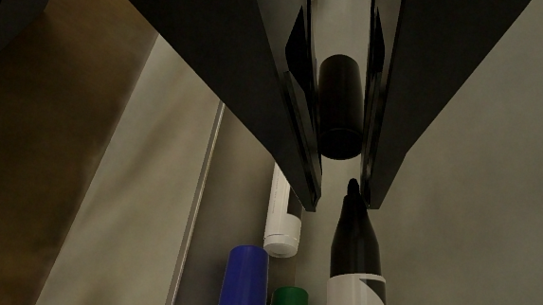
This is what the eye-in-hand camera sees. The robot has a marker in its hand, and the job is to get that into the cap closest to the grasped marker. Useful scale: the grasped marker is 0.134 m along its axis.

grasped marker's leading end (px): [353, 177]
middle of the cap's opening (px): [340, 144]
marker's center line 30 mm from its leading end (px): [355, 265]
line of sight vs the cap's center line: 49°
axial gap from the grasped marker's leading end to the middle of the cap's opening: 11.9 mm
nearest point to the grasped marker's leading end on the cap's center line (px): [340, 172]
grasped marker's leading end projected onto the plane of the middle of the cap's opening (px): [352, 150]

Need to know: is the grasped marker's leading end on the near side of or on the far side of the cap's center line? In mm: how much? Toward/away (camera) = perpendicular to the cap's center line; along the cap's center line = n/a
far side, 3.0 mm

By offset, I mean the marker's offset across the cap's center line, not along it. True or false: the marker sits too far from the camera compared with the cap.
True

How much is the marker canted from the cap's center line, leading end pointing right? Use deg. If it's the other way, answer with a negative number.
-1

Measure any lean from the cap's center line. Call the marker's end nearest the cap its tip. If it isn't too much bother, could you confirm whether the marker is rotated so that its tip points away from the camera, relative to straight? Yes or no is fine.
No

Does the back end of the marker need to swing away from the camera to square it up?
No

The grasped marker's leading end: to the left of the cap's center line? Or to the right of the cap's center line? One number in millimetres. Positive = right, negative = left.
4.3
